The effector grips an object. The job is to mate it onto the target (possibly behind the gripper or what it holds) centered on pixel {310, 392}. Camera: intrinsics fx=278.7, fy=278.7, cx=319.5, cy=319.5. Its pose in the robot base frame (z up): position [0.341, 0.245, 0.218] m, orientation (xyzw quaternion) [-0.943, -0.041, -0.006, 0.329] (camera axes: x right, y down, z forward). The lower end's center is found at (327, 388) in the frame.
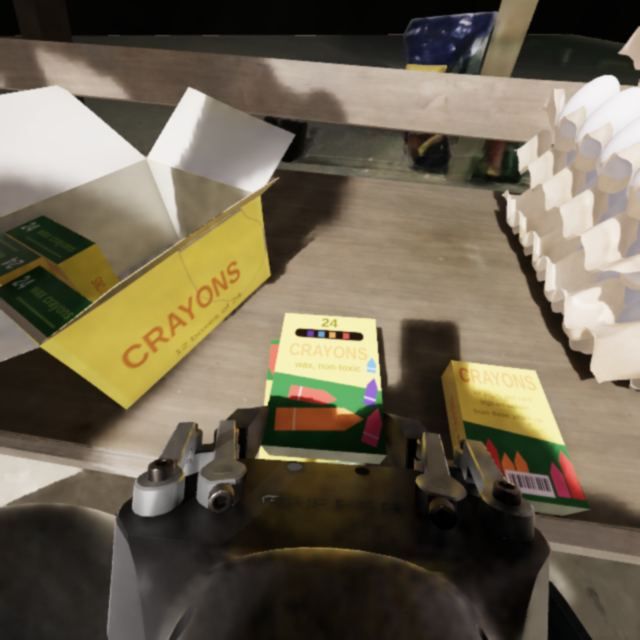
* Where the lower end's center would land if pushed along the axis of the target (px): (326, 394)
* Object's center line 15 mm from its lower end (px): (328, 378)
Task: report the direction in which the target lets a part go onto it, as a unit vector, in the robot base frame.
[0.00, 0.00, -1.00]
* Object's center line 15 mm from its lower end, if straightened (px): (328, 378)
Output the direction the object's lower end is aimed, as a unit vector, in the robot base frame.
[0.01, -0.02, -1.00]
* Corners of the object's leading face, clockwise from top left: (289, 332), (370, 338), (379, 464), (268, 456)
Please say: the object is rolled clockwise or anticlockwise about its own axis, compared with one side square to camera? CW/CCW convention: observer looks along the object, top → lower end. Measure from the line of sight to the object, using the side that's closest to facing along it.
Anticlockwise
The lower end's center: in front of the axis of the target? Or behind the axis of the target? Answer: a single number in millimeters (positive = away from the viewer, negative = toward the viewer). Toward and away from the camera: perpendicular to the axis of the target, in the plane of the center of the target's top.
-0.2
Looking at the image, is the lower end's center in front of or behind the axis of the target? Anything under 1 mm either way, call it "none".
none
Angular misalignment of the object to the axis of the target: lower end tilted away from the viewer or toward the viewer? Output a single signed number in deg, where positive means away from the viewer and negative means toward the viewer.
-1
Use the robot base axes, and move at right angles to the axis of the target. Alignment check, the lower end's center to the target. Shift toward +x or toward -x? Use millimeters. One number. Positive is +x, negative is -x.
-11.8
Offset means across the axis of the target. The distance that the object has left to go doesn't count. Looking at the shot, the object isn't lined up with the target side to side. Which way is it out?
Right
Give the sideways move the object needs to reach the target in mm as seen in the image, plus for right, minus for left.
-11.8 mm
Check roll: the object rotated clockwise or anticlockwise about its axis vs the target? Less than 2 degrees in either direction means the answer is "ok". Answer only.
Clockwise
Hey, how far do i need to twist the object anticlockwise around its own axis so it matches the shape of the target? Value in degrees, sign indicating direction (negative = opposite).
5
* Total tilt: 1 degree
